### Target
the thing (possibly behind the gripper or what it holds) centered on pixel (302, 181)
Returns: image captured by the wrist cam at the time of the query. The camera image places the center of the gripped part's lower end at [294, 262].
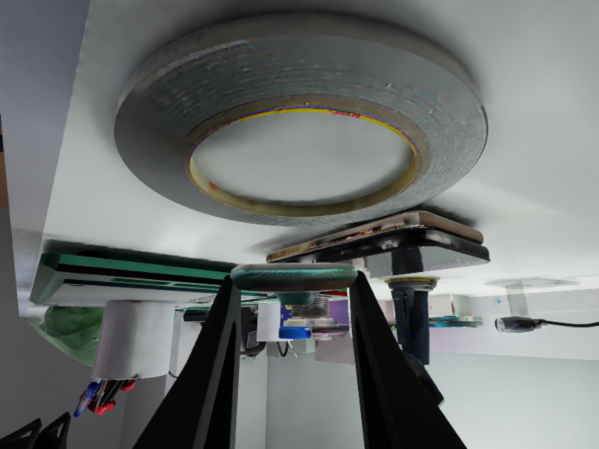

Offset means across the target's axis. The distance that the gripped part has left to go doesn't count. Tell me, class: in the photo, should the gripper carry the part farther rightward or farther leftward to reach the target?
It should carry it farther rightward.
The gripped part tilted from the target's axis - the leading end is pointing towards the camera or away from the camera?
towards
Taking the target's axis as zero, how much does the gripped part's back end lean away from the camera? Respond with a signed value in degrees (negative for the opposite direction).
+11
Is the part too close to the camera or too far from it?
Too far
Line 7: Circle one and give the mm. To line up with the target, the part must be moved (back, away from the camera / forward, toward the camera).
Forward, toward the camera, 4.2 mm
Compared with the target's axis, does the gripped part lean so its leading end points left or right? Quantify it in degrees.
left, 1°
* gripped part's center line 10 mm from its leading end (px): [294, 291]
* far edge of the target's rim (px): [301, 216]
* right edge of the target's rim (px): [410, 180]
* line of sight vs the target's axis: 64°
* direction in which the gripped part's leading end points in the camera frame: [-0.01, -0.99, 0.12]
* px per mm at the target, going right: 2.7
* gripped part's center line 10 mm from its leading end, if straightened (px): [294, 291]
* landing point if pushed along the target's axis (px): [294, 186]
